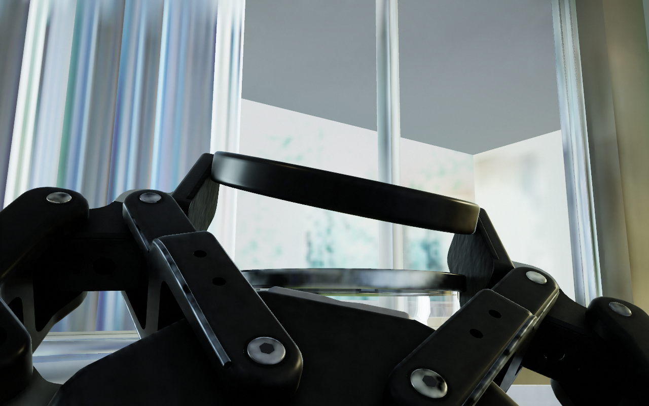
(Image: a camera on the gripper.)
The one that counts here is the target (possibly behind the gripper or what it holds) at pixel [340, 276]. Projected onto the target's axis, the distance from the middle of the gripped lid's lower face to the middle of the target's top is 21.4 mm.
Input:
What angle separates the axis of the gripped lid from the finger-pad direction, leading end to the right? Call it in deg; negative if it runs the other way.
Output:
0
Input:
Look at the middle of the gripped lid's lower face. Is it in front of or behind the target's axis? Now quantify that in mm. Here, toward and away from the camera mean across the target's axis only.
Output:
Hard to tell from this view: probably between 12.0 mm in front and 13.0 mm behind. I'd look again from closer, or from another side.
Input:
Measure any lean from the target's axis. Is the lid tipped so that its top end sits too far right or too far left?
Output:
right
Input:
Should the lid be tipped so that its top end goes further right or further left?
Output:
left
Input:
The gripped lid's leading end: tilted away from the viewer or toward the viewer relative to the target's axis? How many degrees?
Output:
Away, 13°
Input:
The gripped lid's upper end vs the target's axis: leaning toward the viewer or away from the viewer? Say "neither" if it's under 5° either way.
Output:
Toward
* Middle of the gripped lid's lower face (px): (340, 206)
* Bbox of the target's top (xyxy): [215, 267, 466, 281]
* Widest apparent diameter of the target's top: 250 px
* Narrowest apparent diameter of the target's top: 14 px
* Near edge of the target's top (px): (339, 267)
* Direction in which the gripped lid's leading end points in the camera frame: [-0.20, 0.98, 0.04]
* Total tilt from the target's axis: 17°
